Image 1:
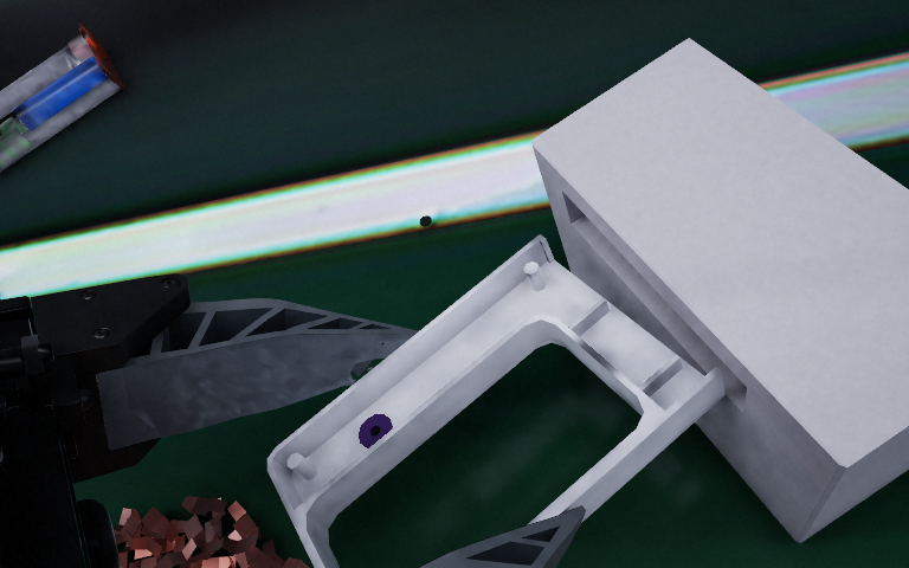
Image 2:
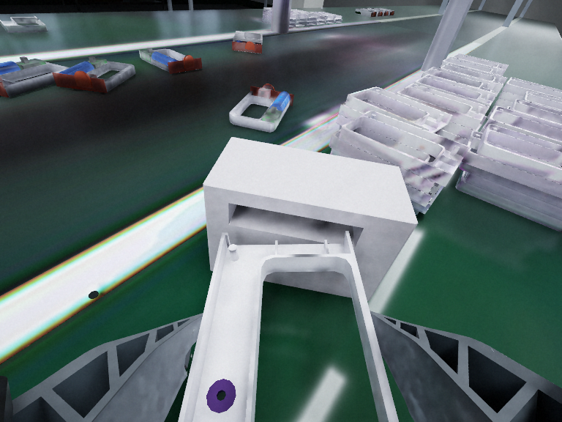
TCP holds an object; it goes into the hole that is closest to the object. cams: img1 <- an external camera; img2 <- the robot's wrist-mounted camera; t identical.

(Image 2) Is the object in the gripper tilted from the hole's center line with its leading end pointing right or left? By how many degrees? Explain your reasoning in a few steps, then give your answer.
Leading end at [285, 239]
50 mm back along its center line: [286, 334]
If it were straight, that would be at [268, 334]
The difference has a component of 18.0 px right
At about 2.64 px/mm, that's 18.0 / 2.64 = 6.8 mm
Its back end leans asin(6.8 / 50) = 8° that way, so its leading end points left
Final answer: 8° left

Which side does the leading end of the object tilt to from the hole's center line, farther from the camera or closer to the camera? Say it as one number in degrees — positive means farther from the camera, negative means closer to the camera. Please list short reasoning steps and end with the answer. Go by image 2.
If it were straight, the object would be seen about 47° from end-on
It's seen about 46° from end-on
Its back end leans 47 - 46 = 1° closer to the camera, so its leading end points farther from the camera
Final answer: 1

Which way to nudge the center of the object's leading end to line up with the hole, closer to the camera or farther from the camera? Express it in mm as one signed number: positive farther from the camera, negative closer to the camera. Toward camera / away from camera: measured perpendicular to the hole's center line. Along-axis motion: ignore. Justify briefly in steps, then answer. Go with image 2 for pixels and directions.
Image 2: leading end at [285, 239], hole at [293, 226]
Image 1: leading end at [622, 306], hole at [645, 292]
Let g be the gap along the axis, d the offset away from image 2's camera, and s the offset to the right in image 2
s ≈ -3.1 mm
In image 2 it looks 7.2 mm out along the axis: 0.7 g + 0.72 d + 0.01 s = 7.2
In image 1 it looks 6.4 mm out along the axis: 0.97 g + 0.22 d - 0.12 s = 6.4
Solving: g = 5.1 mm, d = 5.1 mm
Final answer: -5.1

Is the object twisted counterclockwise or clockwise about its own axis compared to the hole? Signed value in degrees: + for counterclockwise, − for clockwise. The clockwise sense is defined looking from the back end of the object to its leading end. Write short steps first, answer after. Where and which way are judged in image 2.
Across its leading end, its midline runs from [223, 240] to [347, 238]
Matched to the hole, that would run from [222, 233] to [345, 244]
So it's rolled about 8° counterclockwise
Final answer: 8

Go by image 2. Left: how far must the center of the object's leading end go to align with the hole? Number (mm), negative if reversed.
-3.1
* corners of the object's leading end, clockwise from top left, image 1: [539, 234], [721, 370], [725, 394], [549, 258]
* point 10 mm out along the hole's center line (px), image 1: [611, 315]
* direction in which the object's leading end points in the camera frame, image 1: [0.77, -0.62, 0.13]
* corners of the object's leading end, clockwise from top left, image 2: [222, 232], [348, 230], [345, 245], [225, 247]
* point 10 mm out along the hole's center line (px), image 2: [291, 240]
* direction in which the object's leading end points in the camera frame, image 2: [0.00, -0.65, 0.76]
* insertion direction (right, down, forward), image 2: [0.14, -0.65, 0.75]
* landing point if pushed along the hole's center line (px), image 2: [286, 232]
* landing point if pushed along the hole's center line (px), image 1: [639, 295]

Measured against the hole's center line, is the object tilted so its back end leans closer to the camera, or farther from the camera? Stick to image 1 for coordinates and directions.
closer
